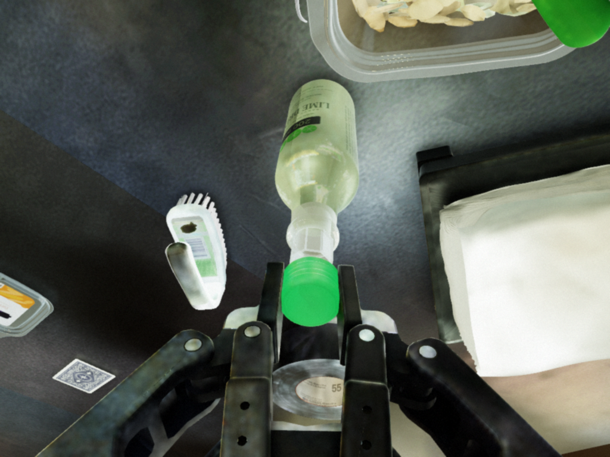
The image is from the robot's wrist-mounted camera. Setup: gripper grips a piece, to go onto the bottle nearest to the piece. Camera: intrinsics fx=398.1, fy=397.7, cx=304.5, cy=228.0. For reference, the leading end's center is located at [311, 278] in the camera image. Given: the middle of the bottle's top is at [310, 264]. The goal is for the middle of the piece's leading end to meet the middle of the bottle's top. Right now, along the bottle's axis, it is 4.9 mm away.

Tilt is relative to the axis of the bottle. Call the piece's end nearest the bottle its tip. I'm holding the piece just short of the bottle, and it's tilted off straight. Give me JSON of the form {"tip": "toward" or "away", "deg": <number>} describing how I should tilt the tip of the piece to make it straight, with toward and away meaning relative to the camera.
{"tip": "toward", "deg": 11}
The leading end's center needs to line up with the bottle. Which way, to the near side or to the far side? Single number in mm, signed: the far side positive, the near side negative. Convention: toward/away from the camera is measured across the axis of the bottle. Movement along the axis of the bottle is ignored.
-3.5
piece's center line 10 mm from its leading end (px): [310, 292]
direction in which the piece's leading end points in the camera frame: [0.05, -0.50, 0.86]
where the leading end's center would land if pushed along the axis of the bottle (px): [311, 270]
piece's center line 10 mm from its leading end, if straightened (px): [310, 295]
